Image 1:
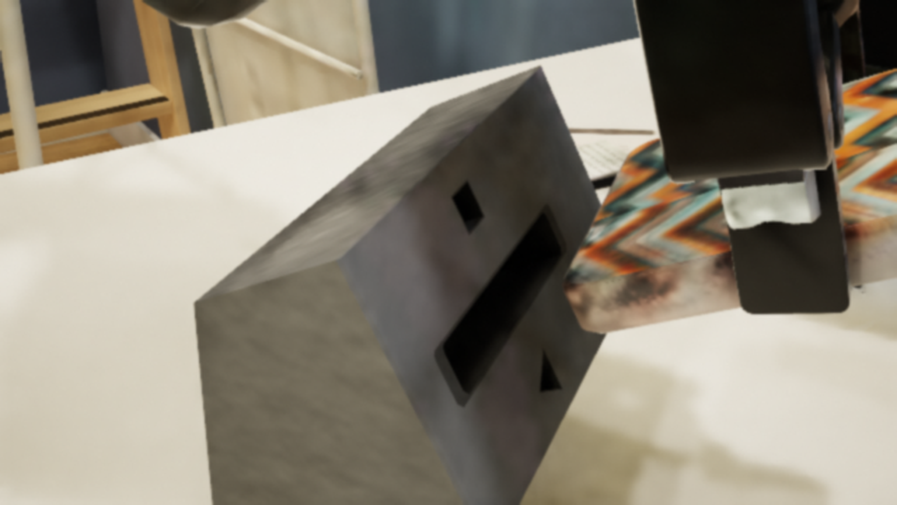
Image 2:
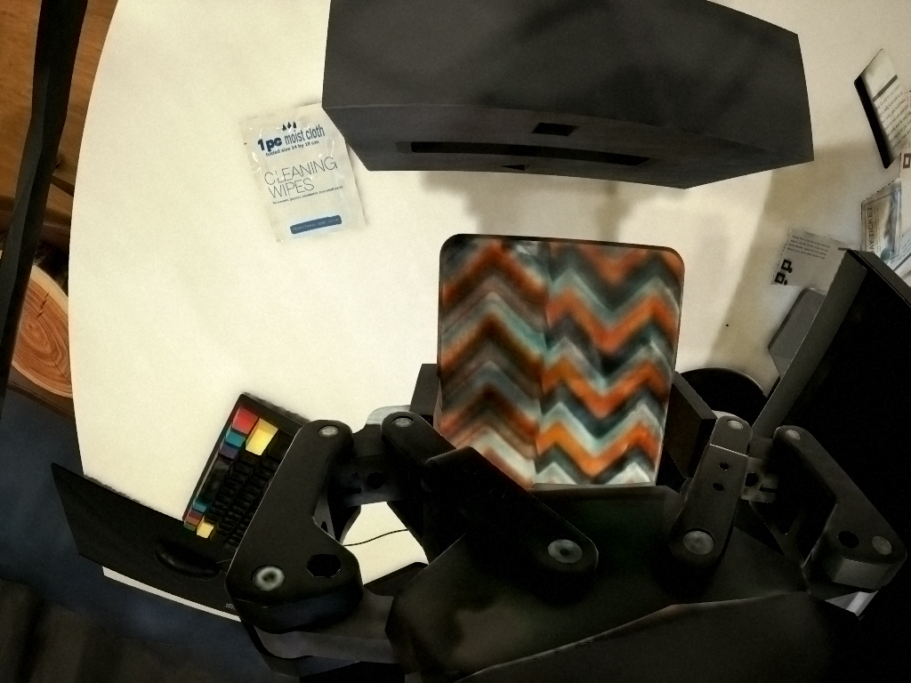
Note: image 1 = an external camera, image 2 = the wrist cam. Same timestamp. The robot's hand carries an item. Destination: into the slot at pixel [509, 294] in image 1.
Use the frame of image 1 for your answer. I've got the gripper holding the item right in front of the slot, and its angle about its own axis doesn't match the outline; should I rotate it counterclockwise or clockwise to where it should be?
Rotate it 5° clockwise.

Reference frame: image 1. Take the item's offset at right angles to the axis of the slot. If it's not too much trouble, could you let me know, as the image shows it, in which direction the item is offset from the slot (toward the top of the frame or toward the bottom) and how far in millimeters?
Toward the top of the frame, 9.5 mm

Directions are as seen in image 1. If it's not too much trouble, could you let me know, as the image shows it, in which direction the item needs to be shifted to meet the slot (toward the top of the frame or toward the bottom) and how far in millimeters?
Toward the bottom of the frame, 9.5 mm

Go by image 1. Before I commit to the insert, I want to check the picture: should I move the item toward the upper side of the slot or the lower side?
Move it toward the lower side in the picture.

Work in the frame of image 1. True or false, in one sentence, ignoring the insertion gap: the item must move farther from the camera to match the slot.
False, it must not move farther from the camera.

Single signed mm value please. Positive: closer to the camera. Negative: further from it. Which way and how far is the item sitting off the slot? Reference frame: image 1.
-6.6
